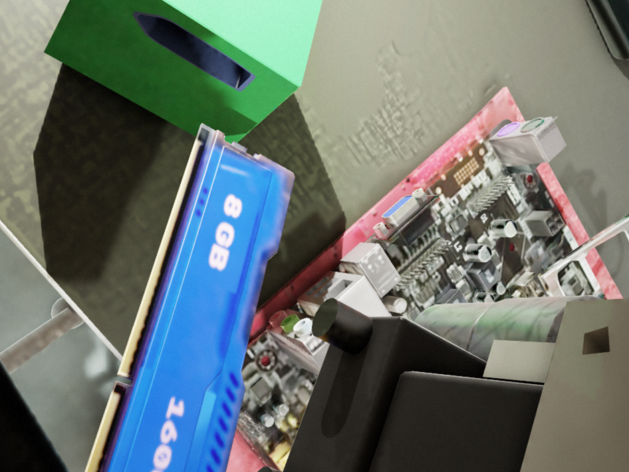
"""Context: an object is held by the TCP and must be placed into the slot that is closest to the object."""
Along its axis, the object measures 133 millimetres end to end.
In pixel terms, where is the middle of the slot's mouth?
(193, 50)

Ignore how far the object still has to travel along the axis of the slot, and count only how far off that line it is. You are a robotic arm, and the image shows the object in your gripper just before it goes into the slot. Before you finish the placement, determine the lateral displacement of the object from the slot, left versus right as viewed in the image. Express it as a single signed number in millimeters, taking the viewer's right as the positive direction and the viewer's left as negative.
+24.6 mm

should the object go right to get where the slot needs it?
no

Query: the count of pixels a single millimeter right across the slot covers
3.4

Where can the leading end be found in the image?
(247, 150)

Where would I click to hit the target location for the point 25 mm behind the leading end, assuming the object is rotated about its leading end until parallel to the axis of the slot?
(228, 219)

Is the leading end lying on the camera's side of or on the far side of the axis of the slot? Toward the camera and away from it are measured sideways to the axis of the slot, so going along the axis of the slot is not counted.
Far side

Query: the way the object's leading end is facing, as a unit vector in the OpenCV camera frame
[0.19, -0.86, 0.48]

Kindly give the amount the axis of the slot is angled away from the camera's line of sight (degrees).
48

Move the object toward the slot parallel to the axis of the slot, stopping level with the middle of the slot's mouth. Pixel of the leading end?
(263, 95)

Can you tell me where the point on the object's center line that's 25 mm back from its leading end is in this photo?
(228, 219)

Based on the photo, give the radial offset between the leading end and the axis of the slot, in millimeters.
26.1
